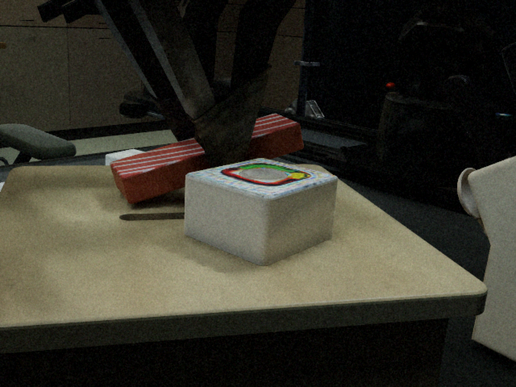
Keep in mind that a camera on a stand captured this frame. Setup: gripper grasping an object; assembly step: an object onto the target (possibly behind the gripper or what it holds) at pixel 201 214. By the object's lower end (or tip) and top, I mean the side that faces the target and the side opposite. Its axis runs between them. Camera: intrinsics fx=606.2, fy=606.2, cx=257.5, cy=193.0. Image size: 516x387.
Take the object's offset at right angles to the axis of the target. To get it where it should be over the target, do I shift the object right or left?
left

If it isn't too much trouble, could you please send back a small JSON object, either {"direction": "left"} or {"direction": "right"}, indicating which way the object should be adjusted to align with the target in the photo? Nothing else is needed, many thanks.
{"direction": "left"}

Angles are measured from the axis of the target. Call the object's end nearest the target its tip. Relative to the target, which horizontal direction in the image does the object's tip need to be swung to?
Left

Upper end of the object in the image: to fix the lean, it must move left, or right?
right

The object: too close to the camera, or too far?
Too far

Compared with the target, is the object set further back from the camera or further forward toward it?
Further back

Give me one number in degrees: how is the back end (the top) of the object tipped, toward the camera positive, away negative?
+5°

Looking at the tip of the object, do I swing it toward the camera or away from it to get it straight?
Toward

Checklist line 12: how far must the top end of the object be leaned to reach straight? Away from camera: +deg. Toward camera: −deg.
5°

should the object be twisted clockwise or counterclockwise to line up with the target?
clockwise

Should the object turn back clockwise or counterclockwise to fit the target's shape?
clockwise
